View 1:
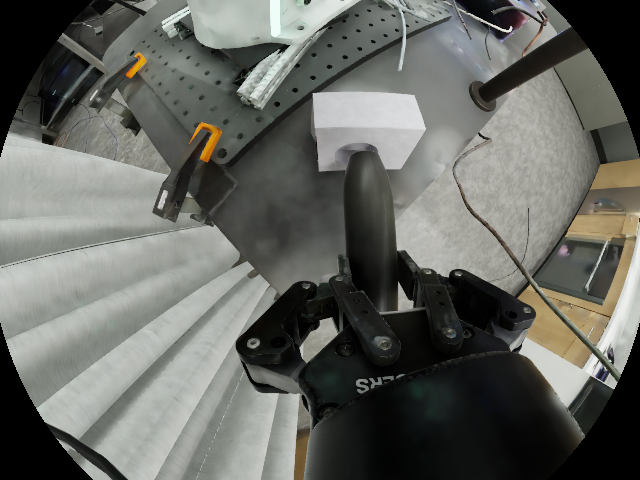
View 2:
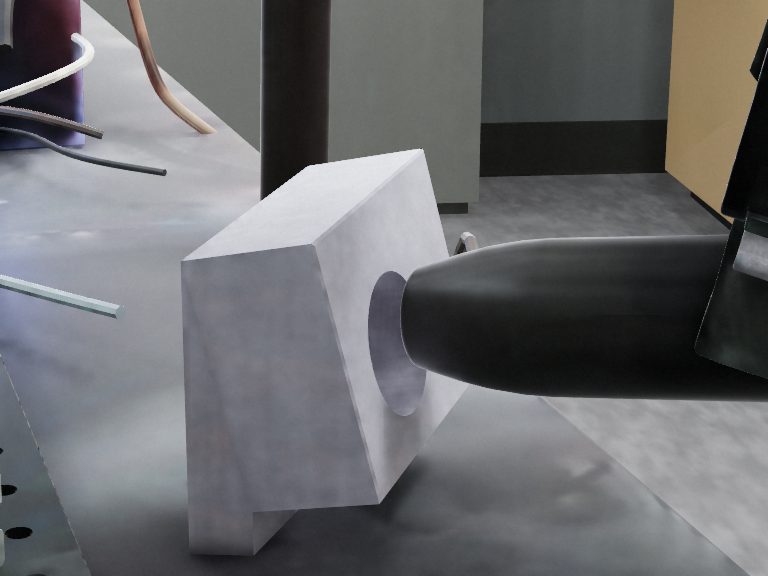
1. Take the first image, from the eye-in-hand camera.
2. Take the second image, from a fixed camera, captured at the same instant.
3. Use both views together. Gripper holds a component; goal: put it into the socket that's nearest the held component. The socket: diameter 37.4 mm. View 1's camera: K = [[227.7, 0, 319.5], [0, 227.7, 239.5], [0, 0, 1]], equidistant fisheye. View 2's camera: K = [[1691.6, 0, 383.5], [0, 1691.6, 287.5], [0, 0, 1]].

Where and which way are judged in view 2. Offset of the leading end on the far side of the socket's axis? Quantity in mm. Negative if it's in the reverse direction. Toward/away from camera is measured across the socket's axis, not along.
3
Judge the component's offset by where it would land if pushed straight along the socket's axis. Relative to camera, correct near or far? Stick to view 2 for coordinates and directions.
Near
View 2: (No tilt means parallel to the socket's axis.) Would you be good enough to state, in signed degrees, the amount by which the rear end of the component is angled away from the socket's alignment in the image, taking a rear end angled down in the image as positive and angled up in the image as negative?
+6°
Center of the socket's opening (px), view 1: [356, 154]
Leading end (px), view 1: [363, 156]
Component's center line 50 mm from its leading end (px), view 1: [369, 216]
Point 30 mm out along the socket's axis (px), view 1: [360, 187]
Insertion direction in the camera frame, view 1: [-0.05, -0.99, 0.16]
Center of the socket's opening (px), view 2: [398, 343]
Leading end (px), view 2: [415, 317]
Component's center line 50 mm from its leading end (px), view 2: [604, 318]
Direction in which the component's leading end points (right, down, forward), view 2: [-0.92, 0.00, 0.38]
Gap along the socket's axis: 4 mm
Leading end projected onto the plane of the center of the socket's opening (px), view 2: [400, 319]
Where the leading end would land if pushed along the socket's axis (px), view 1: [363, 151]
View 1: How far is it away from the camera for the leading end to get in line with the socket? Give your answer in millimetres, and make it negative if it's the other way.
4
